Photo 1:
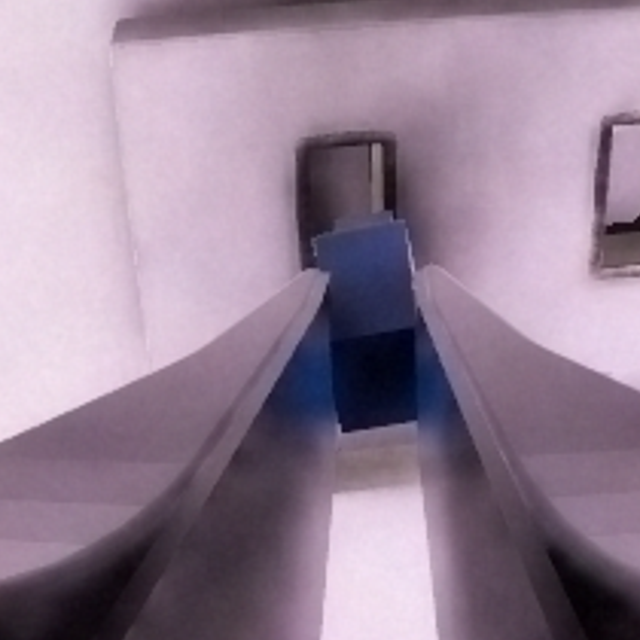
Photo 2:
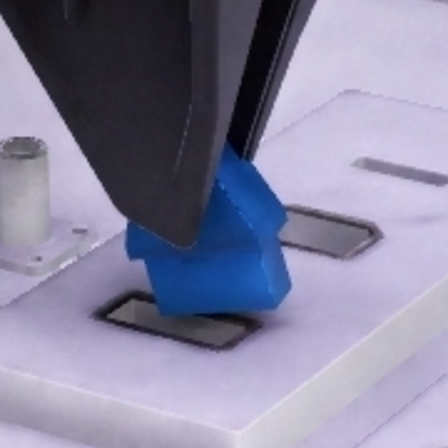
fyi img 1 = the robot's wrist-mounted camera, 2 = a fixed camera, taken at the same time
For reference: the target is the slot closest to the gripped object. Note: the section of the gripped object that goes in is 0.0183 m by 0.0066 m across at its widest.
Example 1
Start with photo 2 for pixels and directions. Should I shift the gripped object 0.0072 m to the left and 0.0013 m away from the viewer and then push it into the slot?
No. Swing the gripped object's tail end 14° to the right, pivoting on its leading end. Turn it 9° clockwise, as seen from its tail end. Then make that move, and slide it straight in.
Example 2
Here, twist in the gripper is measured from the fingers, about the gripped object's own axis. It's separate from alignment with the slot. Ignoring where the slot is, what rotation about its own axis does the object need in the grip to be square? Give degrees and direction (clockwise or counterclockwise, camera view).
9° clockwise
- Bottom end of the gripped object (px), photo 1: [377, 288]
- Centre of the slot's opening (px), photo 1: [348, 225]
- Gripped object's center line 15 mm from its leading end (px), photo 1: [378, 337]
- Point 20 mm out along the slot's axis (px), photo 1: [374, 317]
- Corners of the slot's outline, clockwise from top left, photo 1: [307, 148], [382, 142], [386, 296], [315, 303]
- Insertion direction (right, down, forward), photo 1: [-0.13, -0.39, 0.91]
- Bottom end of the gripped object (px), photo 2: [226, 301]
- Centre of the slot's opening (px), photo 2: [175, 320]
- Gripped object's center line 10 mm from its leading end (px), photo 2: [207, 239]
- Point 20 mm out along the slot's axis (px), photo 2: [173, 189]
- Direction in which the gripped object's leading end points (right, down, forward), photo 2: [0.26, 0.86, 0.44]
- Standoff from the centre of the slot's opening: 0.0034 m
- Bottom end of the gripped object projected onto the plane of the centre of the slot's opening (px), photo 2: [226, 323]
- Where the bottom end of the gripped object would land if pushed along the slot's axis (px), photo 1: [372, 274]
